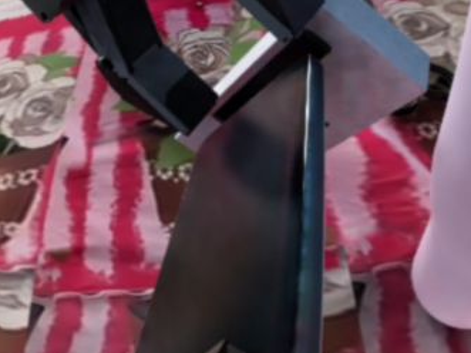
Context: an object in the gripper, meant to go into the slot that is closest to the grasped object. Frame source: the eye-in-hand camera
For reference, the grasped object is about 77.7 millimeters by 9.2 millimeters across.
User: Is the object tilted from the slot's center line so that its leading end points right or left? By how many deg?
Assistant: Left, 8°
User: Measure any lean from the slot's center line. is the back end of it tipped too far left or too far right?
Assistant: right
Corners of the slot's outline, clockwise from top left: (214, 114), (302, 32), (330, 53), (236, 129)
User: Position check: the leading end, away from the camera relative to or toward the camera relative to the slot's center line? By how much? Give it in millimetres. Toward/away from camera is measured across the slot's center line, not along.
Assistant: Toward, 2.3 mm
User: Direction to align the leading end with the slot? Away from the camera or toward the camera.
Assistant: Away
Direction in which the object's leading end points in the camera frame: [0.13, -0.51, 0.85]
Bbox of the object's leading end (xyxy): [204, 52, 317, 146]
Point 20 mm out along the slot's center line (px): (250, 118)
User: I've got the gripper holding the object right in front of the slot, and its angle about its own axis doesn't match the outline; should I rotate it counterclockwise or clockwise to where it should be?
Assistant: Rotate it 7° counterclockwise.
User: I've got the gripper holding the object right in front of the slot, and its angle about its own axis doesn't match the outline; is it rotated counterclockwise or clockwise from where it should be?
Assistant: It's rotated 7° clockwise from where it should be.
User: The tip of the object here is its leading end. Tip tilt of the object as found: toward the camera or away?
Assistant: As found, the tip is tilted 17° away from the camera.
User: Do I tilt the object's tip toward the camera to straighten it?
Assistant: Yes.
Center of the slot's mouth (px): (264, 87)
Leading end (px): (257, 103)
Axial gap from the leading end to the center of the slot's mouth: 12.5 mm
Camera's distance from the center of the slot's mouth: 22.3 cm
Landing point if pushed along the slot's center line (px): (265, 84)
